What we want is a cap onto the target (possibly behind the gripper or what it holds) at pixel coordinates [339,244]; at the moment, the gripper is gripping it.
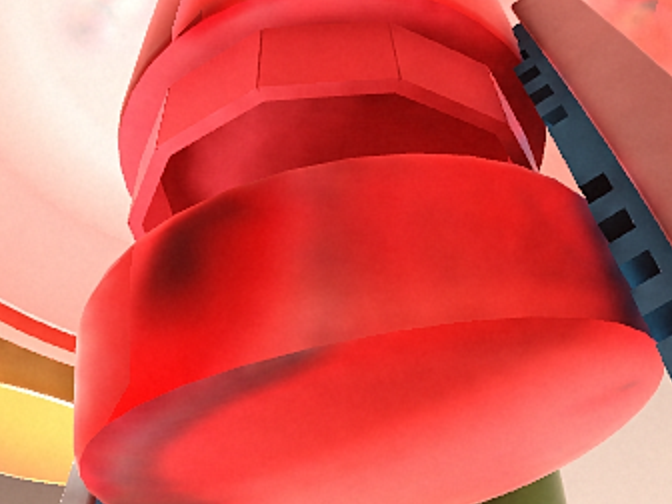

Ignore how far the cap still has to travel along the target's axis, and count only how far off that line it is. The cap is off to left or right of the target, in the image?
Right
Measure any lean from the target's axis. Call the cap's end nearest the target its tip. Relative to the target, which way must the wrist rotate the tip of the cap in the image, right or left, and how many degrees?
Right, 6 degrees
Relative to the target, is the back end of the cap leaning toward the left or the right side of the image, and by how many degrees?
Toward the right side, 6 degrees
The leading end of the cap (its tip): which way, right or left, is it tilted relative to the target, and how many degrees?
Left, 6°
